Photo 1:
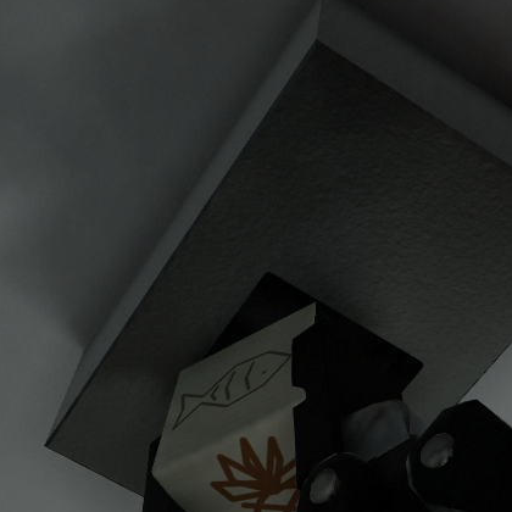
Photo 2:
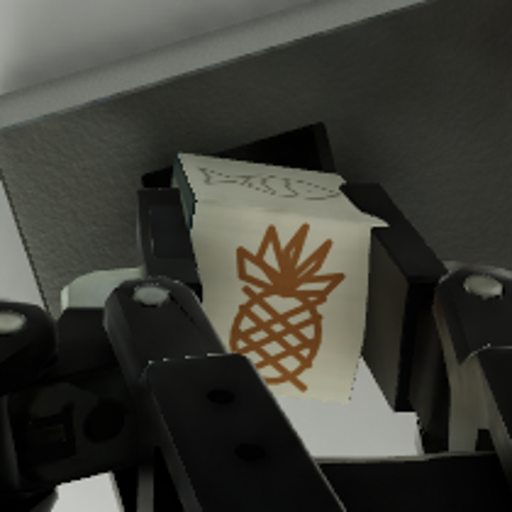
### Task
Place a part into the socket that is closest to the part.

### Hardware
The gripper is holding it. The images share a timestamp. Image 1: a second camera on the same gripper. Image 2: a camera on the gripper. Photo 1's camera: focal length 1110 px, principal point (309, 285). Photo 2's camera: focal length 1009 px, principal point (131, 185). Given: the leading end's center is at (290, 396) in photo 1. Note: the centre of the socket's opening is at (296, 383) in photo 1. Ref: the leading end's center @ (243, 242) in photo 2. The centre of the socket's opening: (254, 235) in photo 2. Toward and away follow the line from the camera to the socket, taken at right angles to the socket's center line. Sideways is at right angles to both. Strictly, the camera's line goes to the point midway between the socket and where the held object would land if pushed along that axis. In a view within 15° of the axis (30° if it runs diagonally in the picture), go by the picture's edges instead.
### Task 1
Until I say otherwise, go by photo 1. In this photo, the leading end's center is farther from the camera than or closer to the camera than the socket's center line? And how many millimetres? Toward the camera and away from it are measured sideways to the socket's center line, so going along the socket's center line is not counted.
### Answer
2 mm farther
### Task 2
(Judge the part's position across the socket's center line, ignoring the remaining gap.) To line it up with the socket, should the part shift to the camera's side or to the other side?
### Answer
the camera's side
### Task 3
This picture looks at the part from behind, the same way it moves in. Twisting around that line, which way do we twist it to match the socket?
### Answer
Counterclockwise.
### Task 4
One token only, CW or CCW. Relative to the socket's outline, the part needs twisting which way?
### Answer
CCW
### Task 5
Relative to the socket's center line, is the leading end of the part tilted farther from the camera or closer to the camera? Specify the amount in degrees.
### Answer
0.7 degrees farther
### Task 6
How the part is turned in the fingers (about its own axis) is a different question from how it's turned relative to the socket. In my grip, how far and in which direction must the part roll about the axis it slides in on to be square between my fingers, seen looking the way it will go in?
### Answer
7.9° counterclockwise
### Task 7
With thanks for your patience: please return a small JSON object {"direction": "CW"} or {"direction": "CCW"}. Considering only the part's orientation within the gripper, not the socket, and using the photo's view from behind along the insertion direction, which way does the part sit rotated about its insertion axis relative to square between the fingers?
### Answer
{"direction": "CW"}
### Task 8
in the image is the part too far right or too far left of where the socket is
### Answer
too far left
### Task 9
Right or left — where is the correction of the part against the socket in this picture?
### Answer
Right
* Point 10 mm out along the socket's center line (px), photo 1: (293, 414)
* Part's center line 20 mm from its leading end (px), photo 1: (282, 461)
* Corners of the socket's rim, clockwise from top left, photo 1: (267, 270), (426, 363), (323, 485), (171, 402)
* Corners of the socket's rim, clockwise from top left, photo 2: (138, 176), (324, 120), (365, 292), (189, 344)
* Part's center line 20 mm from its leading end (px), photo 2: (263, 280)
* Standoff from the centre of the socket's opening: 1 mm
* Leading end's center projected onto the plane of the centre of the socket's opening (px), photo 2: (242, 240)
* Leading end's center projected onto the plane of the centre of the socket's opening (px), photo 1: (290, 392)
